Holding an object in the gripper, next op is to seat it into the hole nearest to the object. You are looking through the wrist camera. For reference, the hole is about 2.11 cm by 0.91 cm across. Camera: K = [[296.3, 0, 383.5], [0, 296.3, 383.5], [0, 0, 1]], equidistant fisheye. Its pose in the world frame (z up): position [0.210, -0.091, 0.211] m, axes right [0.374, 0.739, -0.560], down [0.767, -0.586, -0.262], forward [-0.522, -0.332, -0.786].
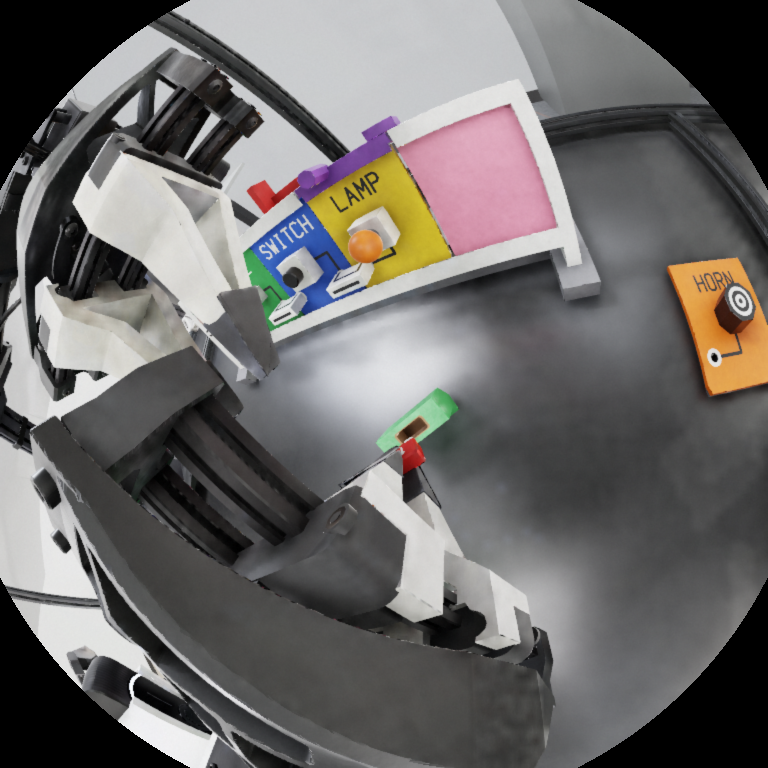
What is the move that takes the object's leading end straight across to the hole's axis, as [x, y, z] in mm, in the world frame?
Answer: [3.7, -5.0, -2.3]
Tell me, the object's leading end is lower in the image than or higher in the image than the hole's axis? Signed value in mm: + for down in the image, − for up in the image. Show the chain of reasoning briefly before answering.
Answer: Leading end at (398, 445), hole at (411, 431)
Gap along the axis ≈ 40.6 mm
Pushed straight in, it lands at (413, 421)
Its miss has a component of 9.6 px up in the image
Scale that way ≈ 1.47 px/mm
Offset = 9.6 / 1.47 = 6.5 mm
Answer: -6.5
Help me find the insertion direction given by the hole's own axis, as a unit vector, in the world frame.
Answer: [-0.52, 0.00, -0.86]
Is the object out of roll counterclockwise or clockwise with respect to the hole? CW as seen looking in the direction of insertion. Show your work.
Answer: Across its leading end, its midline runs from (385, 453) to (411, 436)
Matched to the hole, that would run from (386, 454) to (410, 434)
So it's rolled about 9° clockwise
Answer: clockwise
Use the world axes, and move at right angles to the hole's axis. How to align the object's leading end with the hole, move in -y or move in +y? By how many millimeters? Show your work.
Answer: Move right ≈ -1.1 mm, along [0.54, 0.77, -0.33]
Move down in the image ≈ 6.5 mm, along [0.66, -0.64, -0.40]
y: -1.1 × 0.77 + 6.5 × -0.64 = -5.0 mm
Answer: -y, 5.0 mm
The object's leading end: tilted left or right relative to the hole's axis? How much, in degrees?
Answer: left, 19°
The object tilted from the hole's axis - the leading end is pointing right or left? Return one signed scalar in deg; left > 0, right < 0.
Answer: +19
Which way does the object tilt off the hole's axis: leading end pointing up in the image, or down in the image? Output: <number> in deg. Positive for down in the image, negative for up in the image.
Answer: -2
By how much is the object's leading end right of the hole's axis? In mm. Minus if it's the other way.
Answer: +1.1
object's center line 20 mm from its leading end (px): (402, 463)
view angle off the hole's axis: 22°
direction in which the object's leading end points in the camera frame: [-0.04, -0.22, 0.97]
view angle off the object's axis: 25°
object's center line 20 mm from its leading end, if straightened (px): (387, 461)
